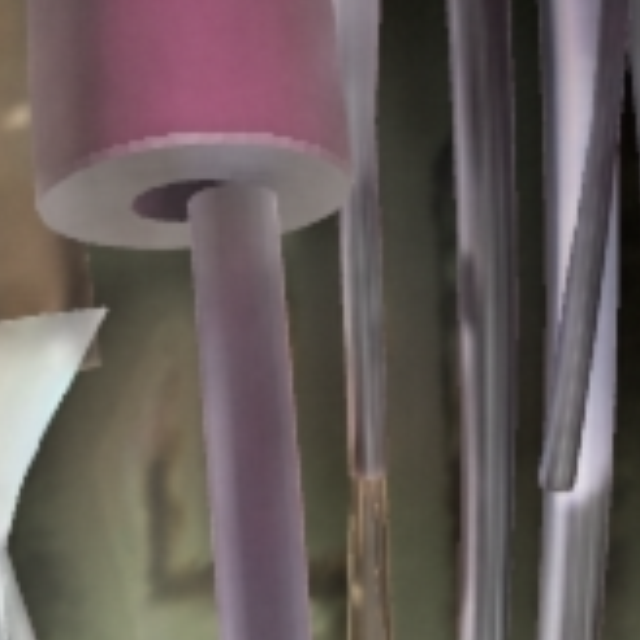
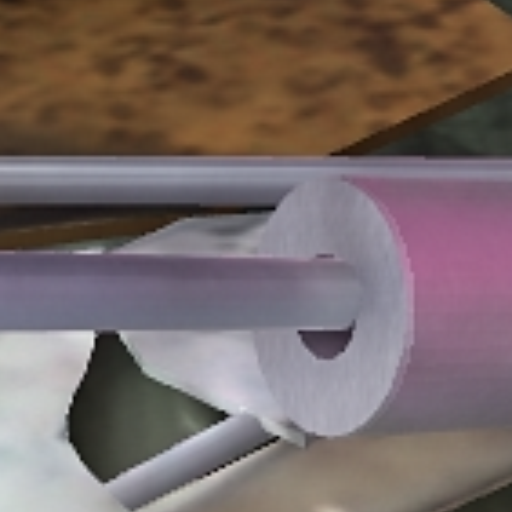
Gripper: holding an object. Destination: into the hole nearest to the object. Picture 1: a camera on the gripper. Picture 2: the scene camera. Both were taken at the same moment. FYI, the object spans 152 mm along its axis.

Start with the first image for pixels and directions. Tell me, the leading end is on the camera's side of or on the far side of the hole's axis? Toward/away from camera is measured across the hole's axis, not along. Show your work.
The first image: leading end at [232, 199], hole at [195, 201]
The second image: leading end at [340, 294], hole at [324, 307]
Let g be the gap along the axis, d the offset away from the first image's camera, and s the offset to the right in the first image
s ≈ 2.0 mm
In the first image it looks 0.0 mm out along the axis: 0.94 g + 0.34 d - 0.01 s = 0.0
In the second image it looks -0.8 mm across the axis (down is positive): 0.87 d + 0.5 s = -0.8
Solving: g = 0.8 mm, d = -2.1 mm
Answer: camera's side
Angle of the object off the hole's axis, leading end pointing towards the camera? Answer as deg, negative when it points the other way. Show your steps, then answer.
If it were straight, the object would be seen about 70° from end-on
It's seen about 69° from end-on
Its back end leans 70 - 69 = 1° towards the camera, so its leading end points away from the camera
Answer: -1
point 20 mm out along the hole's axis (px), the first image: [222, 538]
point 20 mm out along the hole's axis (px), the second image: [69, 311]
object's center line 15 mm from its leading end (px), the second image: [151, 294]
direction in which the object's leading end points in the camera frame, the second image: [0.79, -0.02, 0.61]
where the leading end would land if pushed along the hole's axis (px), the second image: [349, 294]
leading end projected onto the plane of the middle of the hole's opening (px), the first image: [231, 186]
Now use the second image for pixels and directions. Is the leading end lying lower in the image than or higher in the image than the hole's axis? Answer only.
higher
